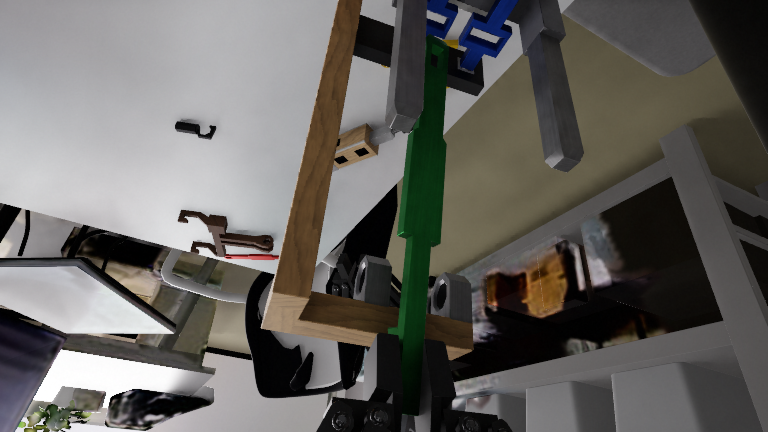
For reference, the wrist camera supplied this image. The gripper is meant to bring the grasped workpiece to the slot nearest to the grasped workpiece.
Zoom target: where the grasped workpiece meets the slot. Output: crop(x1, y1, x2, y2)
crop(370, 0, 520, 150)
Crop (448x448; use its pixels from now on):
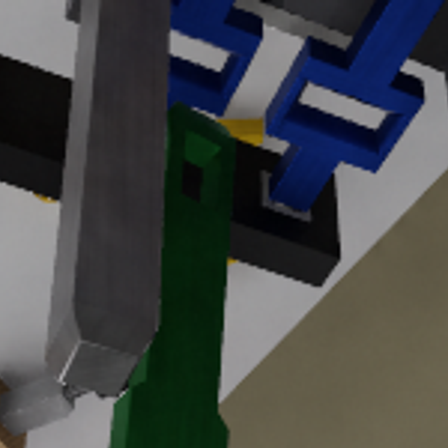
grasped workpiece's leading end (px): (197, 116)
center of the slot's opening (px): (181, 57)
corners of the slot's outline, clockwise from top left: (139, 20), (240, 57), (221, 93), (123, 58)
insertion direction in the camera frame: [0.08, -0.85, 0.53]
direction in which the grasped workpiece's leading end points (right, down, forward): [0.11, -0.90, 0.43]
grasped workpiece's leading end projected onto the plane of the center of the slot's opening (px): (198, 46)
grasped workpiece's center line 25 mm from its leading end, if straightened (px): (195, 223)

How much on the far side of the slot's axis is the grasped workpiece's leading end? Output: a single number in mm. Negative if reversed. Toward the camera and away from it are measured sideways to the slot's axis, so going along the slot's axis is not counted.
-2

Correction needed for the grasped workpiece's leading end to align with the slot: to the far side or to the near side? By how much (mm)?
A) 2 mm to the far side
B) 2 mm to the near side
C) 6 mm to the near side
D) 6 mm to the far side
A

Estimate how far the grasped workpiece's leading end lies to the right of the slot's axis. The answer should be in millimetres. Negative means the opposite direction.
+3

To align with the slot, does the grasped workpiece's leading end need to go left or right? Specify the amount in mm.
3 mm left

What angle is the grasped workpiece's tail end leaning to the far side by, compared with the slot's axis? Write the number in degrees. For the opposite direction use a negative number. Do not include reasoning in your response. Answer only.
+6

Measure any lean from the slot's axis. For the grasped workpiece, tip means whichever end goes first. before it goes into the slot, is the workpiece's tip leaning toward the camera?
yes

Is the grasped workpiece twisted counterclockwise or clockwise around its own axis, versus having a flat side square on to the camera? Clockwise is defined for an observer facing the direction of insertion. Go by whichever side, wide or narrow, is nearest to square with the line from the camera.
clockwise

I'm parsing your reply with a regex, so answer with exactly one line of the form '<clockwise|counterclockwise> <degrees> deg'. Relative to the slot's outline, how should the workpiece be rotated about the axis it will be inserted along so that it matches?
counterclockwise 10 deg

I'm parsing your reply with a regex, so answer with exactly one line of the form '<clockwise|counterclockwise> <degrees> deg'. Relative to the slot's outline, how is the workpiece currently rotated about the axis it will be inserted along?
clockwise 10 deg
